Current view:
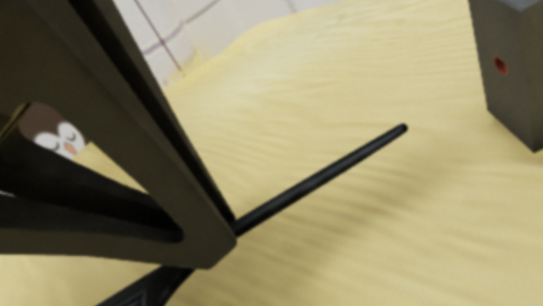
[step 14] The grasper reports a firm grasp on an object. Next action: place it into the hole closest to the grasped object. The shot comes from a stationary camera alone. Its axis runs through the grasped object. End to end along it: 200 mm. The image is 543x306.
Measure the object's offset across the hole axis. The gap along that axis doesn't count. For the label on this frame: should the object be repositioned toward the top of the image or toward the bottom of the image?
Top

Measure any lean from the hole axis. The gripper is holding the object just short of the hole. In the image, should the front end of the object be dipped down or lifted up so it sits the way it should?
down

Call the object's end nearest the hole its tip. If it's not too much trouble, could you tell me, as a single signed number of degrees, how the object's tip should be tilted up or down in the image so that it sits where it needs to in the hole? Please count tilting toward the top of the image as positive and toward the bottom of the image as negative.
-3.1°

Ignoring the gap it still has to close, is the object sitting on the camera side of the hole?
Yes
